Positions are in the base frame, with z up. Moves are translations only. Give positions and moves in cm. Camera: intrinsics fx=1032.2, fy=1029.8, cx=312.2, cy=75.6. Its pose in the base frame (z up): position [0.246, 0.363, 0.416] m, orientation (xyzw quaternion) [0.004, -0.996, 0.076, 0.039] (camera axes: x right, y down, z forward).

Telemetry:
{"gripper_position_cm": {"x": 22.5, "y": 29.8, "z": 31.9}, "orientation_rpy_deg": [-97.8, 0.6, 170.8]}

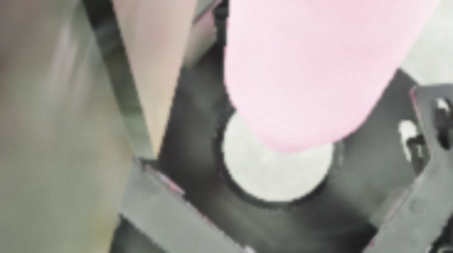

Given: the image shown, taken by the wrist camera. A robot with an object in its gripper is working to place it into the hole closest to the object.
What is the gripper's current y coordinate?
29.8
